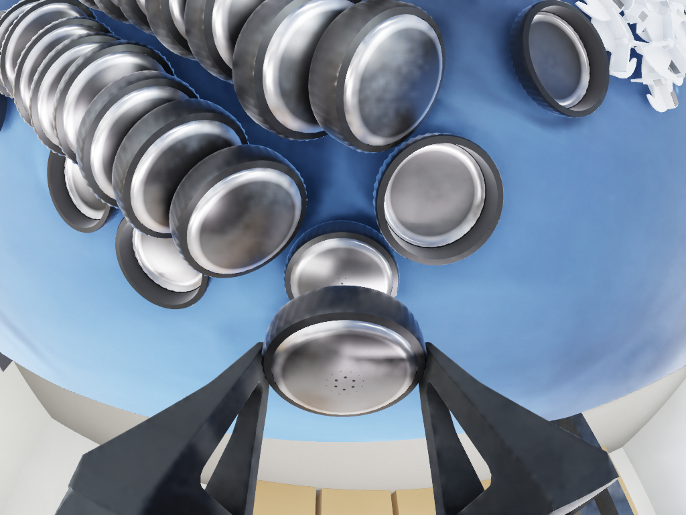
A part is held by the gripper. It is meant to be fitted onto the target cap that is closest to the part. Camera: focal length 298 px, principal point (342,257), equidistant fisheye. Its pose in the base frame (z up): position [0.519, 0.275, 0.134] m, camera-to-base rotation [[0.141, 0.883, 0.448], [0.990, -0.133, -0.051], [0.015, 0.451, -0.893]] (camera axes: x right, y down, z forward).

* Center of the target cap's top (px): (341,289)
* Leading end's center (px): (343,348)
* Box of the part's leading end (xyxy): [266, 283, 420, 394]
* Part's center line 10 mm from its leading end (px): (344,369)
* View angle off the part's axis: 45.1 deg
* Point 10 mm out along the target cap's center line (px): (341,301)
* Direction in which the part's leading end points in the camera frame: [-0.01, -0.46, 0.89]
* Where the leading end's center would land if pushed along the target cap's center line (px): (342,292)
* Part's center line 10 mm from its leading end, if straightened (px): (344,369)
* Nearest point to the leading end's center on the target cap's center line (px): (342,345)
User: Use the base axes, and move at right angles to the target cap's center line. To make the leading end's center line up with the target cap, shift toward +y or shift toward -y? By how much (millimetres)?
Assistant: 0 mm
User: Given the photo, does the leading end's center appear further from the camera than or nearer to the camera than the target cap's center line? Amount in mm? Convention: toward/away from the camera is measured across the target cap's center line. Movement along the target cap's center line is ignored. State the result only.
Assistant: 2 mm further
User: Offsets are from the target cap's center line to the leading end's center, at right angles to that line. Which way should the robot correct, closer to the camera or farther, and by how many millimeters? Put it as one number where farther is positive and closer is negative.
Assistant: -2 mm
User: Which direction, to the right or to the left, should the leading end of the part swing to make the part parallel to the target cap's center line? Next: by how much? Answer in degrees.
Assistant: 0.0 deg
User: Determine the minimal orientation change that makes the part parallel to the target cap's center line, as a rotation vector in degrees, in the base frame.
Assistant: [0, -1, 0]
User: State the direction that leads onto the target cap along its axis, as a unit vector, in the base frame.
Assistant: [0.00, 0.00, -1.00]
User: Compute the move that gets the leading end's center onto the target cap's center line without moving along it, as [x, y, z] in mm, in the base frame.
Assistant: [-1.9, -0.1, 0.0]
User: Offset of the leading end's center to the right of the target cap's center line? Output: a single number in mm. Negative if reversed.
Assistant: 0
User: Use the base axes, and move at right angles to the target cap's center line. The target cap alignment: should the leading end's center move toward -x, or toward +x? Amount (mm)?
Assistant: 2 mm -x
